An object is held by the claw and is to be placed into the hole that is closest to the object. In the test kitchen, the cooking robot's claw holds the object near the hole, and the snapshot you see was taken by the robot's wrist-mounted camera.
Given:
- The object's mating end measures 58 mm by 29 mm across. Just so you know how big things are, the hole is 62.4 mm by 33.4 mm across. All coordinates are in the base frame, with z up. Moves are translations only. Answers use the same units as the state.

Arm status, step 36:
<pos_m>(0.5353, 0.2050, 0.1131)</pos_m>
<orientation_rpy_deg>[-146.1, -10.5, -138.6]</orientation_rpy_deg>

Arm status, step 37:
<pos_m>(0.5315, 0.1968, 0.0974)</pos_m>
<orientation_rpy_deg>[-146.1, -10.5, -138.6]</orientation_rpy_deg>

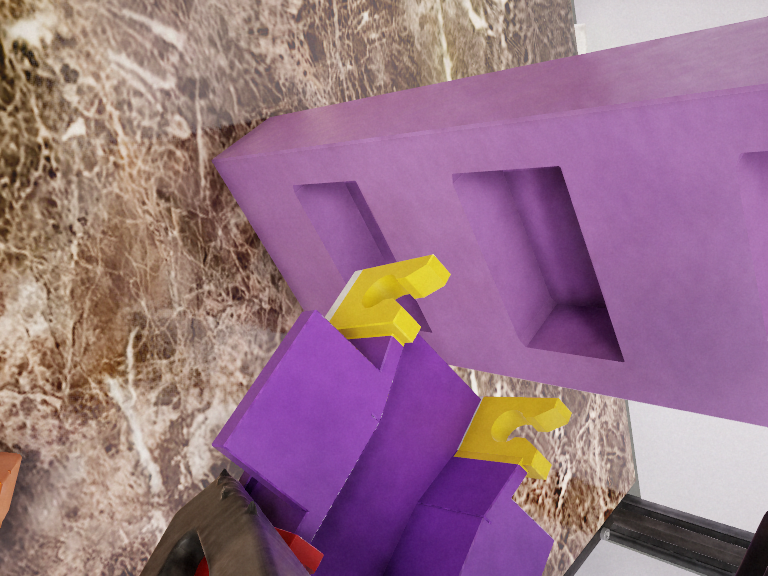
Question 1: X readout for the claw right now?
0.5315
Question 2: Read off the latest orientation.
[-146.1, -10.5, -138.6]
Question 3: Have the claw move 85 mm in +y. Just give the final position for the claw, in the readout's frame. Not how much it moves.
(0.5315, 0.2818, 0.0974)
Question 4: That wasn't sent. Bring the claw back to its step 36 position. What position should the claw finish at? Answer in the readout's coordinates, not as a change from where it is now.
(0.5353, 0.2050, 0.1131)
